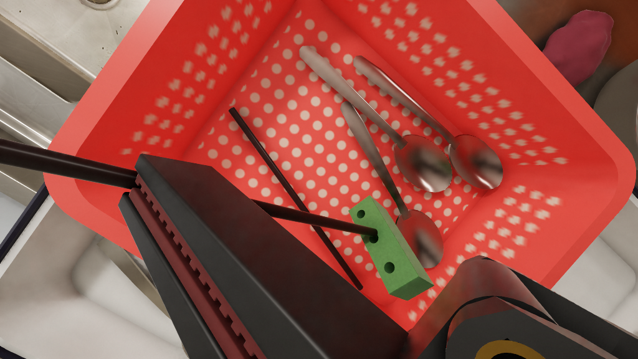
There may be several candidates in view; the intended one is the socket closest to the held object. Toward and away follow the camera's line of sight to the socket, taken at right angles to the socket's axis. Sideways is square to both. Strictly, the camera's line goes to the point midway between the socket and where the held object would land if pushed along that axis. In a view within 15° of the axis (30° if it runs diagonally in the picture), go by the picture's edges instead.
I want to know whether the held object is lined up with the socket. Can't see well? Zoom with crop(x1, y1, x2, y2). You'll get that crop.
crop(320, 190, 420, 290)
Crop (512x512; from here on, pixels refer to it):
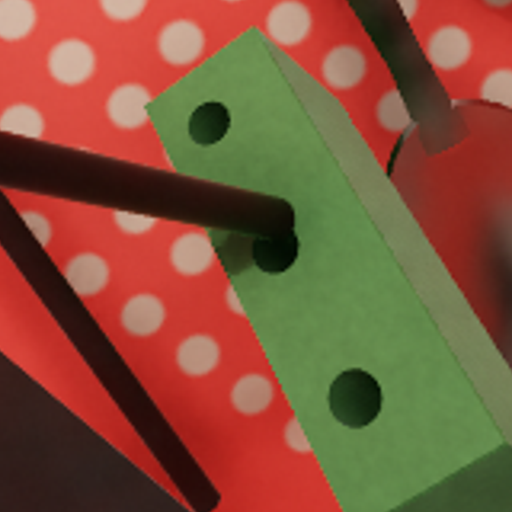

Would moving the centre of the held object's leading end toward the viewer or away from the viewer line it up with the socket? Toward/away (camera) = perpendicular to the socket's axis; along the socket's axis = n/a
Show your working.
Leading end at (277, 219), socket at (275, 248)
Gap along the axis ≈ 0.7 mm
Pushed straight in, it lands at (279, 220)
Its miss has a component of 10.9 px away from the viewer
Scale that way ≈ 7.3 px/mm
Offset = 10.9 / 7.3 = 1.5 mm
Final answer: toward

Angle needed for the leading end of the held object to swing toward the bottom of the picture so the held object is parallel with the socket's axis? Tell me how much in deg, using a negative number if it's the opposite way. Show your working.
Leading end at (277, 219)
30 mm back along its center line: (127, 186)
If it were straight, that would be at (149, 131)
The difference has a component of 58.0 px toward the bottom of the picture
At about 9.39 px/mm, that's 58.0 / 9.39 = 6.2 mm
Its back end leans asin(6.2 / 30) = 12° that way, so its leading end points toward the top of the picture
Final answer: 12

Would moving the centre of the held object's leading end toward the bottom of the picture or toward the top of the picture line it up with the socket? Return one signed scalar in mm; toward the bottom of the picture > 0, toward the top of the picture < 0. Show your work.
Leading end at (277, 219), socket at (275, 248)
Gap along the axis ≈ 0.7 mm
Pushed straight in, it lands at (279, 220)
Its miss has a component of 25.2 px toward the top of the picture
Scale that way ≈ 8.19 px/mm
Offset = 25.2 / 8.19 = 3.1 mm
Final answer: 3.1

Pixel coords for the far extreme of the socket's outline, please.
(256, 235)

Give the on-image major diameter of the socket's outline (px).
52

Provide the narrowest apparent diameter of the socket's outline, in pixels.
46

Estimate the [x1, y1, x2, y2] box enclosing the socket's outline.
[251, 222, 299, 273]

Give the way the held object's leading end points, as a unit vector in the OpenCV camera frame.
[0.68, 0.26, 0.68]

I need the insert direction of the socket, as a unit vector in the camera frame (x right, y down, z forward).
[0.60, 0.45, 0.66]

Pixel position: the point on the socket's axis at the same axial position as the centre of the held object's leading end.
(272, 246)
